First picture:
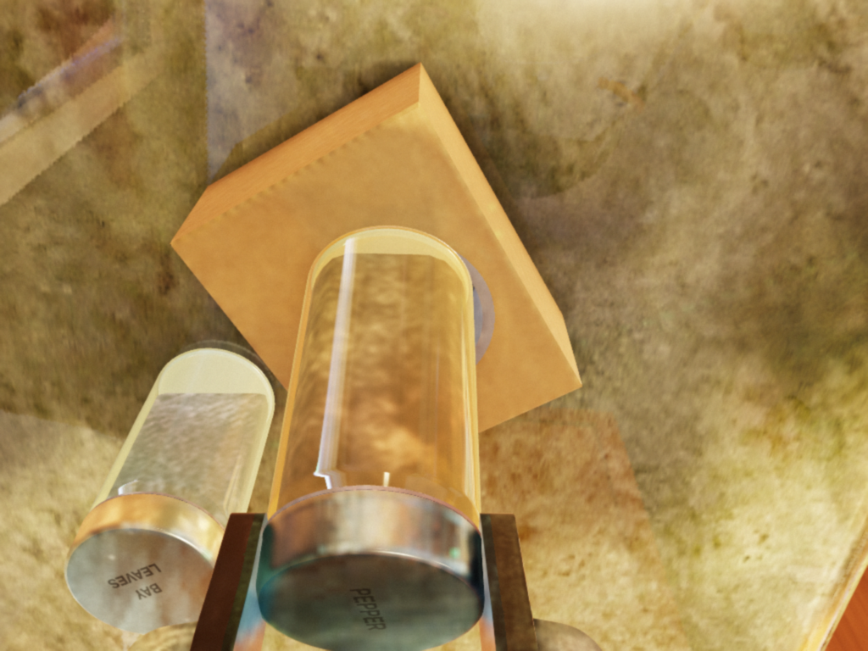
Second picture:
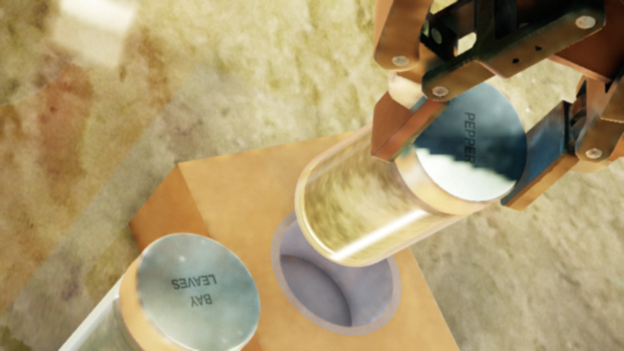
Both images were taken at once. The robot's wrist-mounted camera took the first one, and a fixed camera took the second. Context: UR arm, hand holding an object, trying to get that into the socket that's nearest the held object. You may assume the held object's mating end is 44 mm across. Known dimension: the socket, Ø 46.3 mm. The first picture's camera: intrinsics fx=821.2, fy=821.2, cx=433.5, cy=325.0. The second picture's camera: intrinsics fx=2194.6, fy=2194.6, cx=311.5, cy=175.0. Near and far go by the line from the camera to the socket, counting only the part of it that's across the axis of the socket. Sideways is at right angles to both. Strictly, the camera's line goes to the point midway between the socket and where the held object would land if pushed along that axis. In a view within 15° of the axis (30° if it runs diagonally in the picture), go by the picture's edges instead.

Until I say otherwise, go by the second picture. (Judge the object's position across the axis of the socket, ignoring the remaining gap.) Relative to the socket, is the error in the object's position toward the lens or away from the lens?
Away from the lens
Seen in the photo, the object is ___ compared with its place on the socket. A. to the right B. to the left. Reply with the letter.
B
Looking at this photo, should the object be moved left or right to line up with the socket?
It should be moved right.
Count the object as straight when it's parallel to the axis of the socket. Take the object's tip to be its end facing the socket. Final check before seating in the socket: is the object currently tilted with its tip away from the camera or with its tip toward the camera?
It is tilted with its tip 13° away from the camera.
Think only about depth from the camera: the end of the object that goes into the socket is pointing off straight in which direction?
Away from the camera
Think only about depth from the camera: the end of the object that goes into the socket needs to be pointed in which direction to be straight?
Toward the camera
